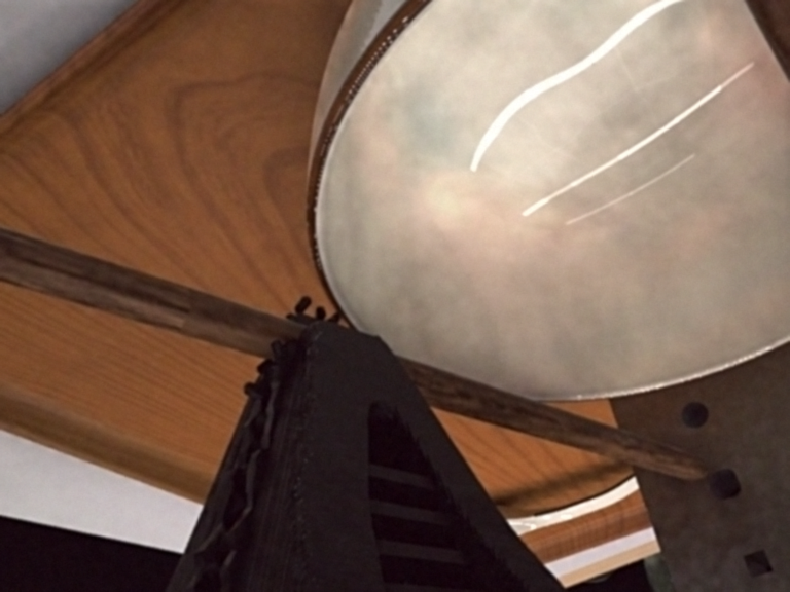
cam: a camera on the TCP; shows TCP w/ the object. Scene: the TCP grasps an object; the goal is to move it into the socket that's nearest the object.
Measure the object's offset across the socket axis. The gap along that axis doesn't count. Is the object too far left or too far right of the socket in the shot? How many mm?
Left, 3.7 mm
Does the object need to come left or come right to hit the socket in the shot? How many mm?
Right, 3.7 mm
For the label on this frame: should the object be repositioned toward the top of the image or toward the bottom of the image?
Bottom
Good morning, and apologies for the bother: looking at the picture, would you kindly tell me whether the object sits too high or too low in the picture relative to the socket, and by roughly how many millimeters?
Too high, by 3.2 mm
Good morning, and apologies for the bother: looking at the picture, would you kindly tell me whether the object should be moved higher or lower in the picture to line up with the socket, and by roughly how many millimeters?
Lower, by 3.2 mm
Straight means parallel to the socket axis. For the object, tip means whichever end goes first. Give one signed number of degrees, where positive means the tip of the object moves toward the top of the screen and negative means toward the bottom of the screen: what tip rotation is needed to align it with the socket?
-7
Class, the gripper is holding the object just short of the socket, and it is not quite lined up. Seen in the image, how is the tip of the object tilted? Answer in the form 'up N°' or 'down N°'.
up 7°
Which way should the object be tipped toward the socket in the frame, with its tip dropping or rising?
dropping
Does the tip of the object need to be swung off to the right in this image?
No.
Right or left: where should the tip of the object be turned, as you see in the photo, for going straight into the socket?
left
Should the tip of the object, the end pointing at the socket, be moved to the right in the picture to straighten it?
No
